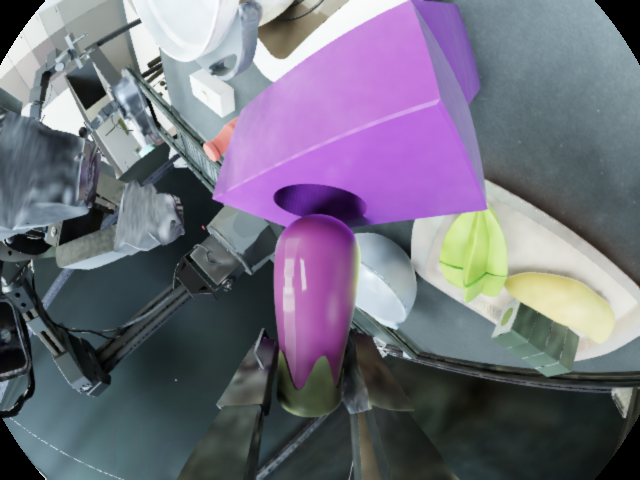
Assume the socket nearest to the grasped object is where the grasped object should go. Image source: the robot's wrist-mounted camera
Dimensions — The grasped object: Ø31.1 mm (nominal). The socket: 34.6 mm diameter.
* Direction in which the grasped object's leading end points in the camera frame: [0.06, -0.97, 0.24]
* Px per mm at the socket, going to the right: 2.7
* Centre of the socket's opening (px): [320, 205]
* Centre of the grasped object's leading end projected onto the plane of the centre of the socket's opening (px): [320, 209]
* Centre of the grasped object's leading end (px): [319, 216]
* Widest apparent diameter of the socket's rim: 95 px
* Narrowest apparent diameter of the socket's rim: 35 px

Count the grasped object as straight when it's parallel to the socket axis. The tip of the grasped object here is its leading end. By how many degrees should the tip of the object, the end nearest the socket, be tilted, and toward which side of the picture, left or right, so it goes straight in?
4° to the right

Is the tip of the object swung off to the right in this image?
No.
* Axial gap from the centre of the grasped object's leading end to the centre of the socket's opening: 3 mm
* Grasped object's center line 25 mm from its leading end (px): [316, 282]

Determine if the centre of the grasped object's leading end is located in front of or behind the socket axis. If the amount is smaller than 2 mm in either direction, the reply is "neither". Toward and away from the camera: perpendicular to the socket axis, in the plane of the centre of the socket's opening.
Behind

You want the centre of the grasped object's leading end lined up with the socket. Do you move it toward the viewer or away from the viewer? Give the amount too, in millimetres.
4 mm toward

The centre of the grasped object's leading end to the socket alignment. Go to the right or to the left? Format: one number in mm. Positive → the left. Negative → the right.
+1
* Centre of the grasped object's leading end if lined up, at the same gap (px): [319, 212]
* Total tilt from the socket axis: 4°
